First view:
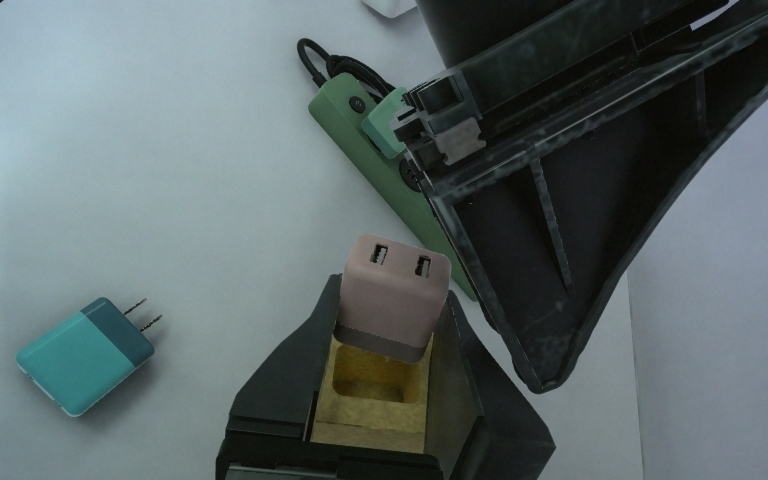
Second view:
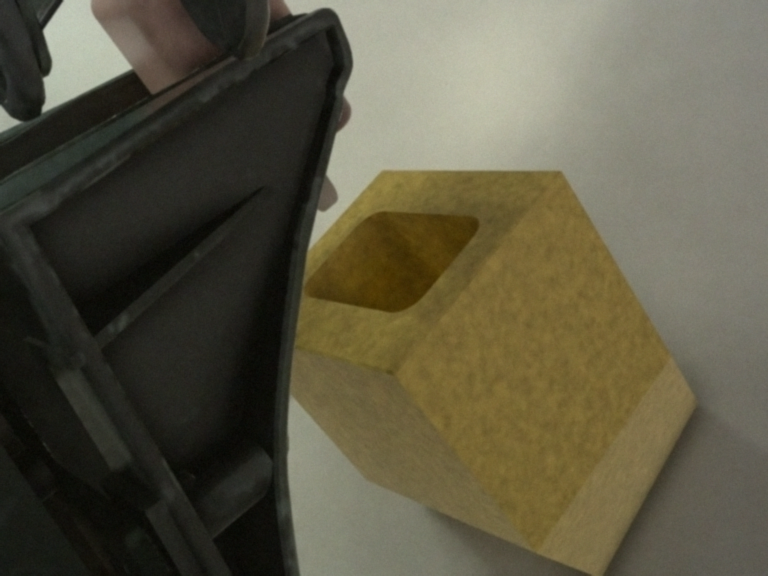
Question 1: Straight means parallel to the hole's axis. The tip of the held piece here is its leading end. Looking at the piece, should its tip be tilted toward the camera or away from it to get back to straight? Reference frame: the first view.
away

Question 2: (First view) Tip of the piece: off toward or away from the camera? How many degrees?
Toward, 3°

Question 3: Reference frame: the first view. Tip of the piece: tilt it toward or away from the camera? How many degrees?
Away, 3°

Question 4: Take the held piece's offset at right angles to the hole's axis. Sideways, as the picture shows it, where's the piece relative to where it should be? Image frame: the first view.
Too far left

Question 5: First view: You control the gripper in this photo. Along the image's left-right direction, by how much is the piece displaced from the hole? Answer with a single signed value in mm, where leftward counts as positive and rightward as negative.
+4.0 mm

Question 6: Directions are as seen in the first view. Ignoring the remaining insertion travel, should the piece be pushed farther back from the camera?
Yes.

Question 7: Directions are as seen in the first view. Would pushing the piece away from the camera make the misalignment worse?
No

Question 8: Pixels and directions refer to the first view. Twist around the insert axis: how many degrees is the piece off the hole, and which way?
11°, clockwise
